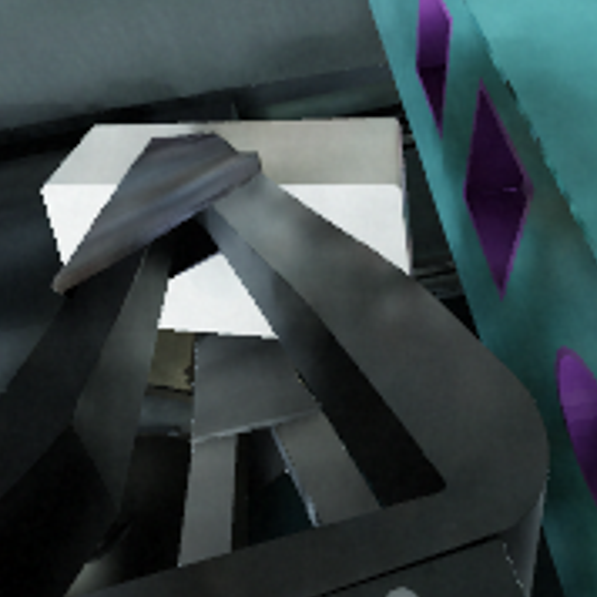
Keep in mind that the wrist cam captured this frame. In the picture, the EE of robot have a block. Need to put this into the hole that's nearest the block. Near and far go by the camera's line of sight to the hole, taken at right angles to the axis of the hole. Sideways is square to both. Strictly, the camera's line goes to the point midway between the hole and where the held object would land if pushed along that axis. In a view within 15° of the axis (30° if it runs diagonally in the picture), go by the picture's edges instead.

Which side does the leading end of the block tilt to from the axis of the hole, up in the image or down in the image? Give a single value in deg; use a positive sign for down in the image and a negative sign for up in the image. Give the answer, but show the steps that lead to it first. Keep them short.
Leading end at [410, 230]
50 mm back along its center line: [173, 222]
If it were straight, that would be at [161, 267]
The difference has a component of 44.1 px up in the image
At about 5.19 px/mm, that's 44.1 / 5.19 = 8.5 mm
Its tail end leans asin(8.5 / 50) = 10° that way, so its leading end points down in the image
Answer: +10

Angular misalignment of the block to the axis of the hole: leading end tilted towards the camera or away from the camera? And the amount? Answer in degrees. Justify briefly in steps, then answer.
If it were straight, the block would be seen about 82° from end-on
It's seen about 90° from end-on
Its tail end leans 90 - 82 = 8° away from the camera, so its leading end points towards the camera
Answer: 8 deg towards

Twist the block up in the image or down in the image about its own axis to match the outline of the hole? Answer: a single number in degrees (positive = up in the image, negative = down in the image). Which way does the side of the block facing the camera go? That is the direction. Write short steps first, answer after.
Across its leading end, its midline runs from [406, 151] to [414, 302]
Matched to the hole, that would run from [408, 178] to [413, 273]
So it's rolled about 21° up in the image
Answer: -21

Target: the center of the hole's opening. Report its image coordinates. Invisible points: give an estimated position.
[491, 193]

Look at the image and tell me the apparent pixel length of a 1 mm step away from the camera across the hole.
1.4

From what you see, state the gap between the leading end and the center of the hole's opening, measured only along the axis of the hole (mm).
17.5

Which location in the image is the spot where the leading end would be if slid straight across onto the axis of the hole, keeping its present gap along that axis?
[405, 206]

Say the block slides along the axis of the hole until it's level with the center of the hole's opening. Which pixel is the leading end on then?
[498, 217]
